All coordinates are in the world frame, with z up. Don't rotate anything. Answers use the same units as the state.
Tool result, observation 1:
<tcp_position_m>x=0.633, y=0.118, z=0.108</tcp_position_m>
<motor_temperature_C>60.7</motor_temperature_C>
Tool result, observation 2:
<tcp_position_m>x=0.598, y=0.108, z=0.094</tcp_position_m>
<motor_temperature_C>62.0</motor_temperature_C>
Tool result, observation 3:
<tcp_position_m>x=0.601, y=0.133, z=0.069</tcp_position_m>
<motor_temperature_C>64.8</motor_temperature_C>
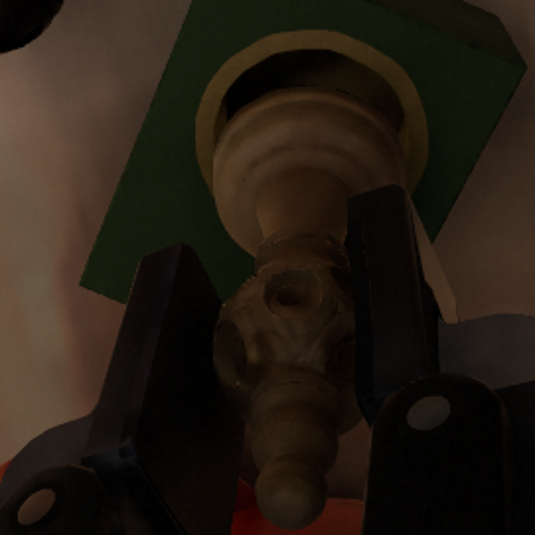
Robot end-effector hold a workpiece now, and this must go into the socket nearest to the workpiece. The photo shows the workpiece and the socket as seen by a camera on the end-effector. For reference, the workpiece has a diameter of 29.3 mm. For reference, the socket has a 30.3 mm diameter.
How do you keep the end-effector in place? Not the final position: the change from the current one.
x=0.000, y=0.000, z=0.000
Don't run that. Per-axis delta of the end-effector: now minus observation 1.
x=-0.032, y=0.015, z=-0.039
